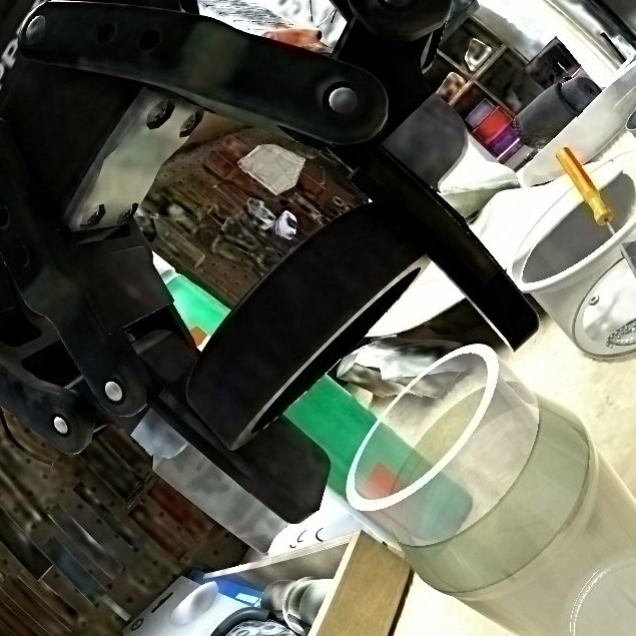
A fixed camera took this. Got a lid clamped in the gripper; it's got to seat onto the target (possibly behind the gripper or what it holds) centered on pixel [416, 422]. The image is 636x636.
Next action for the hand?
Tilt the lid's back end 4.5° down in the image and 12.1° towards the camera, pivoting on its leading end. Shift the lid 2.9 mm away from the camera. Then guide it straight on.
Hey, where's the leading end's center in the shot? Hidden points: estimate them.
[337, 352]
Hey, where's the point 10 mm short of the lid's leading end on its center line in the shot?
[298, 312]
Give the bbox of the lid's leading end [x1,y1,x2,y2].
[230, 248, 439, 451]
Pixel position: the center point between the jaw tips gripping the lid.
[418, 425]
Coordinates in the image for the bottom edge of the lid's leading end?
[239, 448]
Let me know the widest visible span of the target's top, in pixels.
211 px
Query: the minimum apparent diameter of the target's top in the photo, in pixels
82 px
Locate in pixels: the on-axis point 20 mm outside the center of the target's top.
[339, 354]
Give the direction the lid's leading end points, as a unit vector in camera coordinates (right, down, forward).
[0.69, 0.72, -0.08]
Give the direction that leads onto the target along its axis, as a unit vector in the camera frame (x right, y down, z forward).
[0.75, 0.65, 0.13]
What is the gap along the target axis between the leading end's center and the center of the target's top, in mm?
20.9 mm
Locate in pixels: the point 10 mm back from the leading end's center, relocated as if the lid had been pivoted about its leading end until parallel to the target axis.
[294, 314]
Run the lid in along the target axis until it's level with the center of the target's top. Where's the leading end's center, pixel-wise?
[421, 426]
